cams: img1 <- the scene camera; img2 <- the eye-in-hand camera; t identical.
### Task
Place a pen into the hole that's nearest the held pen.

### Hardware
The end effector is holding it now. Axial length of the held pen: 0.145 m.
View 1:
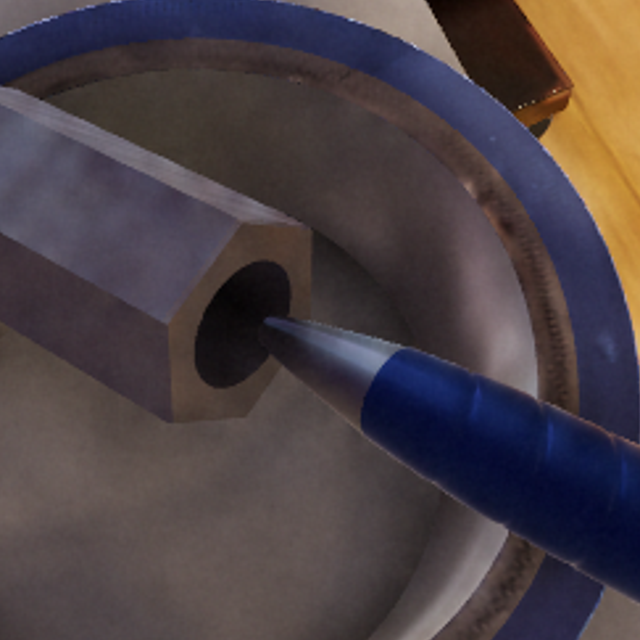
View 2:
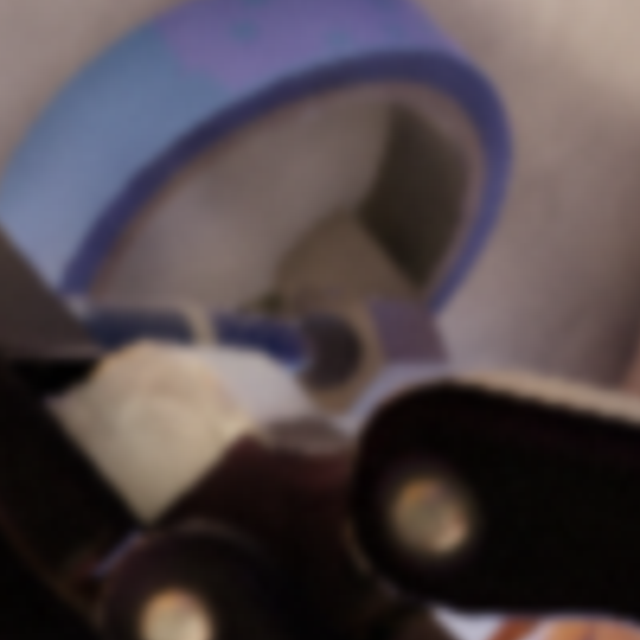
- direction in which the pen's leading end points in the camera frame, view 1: [-0.75, -0.37, 0.54]
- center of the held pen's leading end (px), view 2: (308, 350)
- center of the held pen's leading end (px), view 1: (268, 329)
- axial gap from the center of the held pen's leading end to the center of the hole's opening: 1.5 mm
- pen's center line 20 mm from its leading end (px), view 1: (448, 424)
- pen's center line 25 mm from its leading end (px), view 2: (249, 349)
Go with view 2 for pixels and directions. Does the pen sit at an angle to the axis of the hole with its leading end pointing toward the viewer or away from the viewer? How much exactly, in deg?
0°
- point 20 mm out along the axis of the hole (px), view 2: (277, 349)
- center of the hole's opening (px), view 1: (244, 324)
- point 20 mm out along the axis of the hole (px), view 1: (422, 420)
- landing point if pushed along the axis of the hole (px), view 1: (255, 322)
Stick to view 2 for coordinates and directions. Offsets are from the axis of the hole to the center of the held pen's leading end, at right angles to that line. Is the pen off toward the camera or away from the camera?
away from the camera
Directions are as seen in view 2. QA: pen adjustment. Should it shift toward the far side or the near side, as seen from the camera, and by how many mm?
Near side, 1.7 mm
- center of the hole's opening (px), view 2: (322, 350)
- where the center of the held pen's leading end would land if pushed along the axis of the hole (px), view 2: (312, 350)
